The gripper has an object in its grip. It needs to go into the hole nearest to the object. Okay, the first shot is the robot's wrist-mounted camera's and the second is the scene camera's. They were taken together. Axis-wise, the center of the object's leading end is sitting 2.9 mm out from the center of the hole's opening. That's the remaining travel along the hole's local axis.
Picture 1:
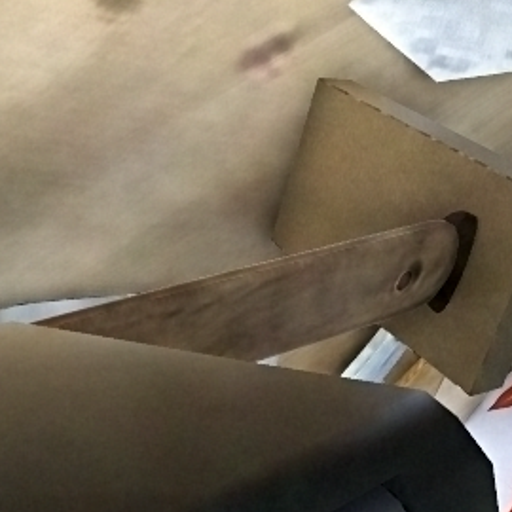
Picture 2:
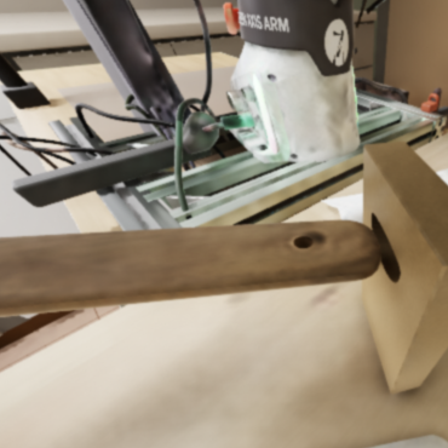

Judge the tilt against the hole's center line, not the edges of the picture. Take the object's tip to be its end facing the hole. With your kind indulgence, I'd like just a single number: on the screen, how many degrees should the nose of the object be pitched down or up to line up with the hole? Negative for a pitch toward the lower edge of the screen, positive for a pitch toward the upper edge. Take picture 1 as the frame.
-4°
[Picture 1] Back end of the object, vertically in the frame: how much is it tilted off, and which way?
4°, down
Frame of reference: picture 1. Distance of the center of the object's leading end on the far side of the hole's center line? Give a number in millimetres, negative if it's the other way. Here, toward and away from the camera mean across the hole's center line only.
0
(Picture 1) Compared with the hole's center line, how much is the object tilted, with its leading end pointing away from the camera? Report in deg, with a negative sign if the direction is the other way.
5
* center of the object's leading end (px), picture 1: (439, 257)
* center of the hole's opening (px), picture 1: (444, 258)
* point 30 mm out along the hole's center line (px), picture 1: (373, 268)
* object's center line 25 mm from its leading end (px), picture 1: (387, 272)
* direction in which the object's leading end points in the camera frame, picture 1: [0.72, -0.13, 0.68]
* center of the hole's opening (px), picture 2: (383, 249)
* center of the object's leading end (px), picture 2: (374, 248)
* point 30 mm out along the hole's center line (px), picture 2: (297, 263)
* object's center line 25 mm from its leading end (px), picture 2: (302, 254)
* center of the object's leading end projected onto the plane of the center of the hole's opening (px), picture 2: (382, 247)
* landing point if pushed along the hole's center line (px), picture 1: (445, 256)
